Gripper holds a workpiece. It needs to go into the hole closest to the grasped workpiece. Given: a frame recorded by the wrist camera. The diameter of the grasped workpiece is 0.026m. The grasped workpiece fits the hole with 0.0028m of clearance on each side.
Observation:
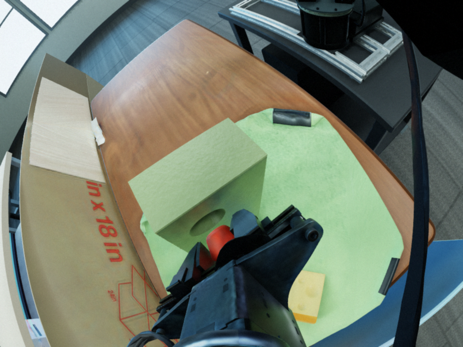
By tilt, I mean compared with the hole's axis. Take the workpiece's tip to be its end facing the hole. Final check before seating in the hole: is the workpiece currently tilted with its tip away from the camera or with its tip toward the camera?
It is tilted with its tip 14° toward the camera.
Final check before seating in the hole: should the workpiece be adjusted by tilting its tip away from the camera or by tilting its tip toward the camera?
It should be adjusted by tilting its tip 14° away from the camera.
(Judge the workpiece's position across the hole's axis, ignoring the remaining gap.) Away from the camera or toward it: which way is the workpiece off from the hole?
toward
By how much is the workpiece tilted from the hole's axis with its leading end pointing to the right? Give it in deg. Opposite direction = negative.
-1
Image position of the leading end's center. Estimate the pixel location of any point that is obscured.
(213, 230)
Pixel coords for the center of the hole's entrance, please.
(207, 223)
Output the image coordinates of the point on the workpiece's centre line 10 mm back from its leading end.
(223, 241)
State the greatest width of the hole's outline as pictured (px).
43 px
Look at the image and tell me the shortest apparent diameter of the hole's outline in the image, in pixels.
14 px
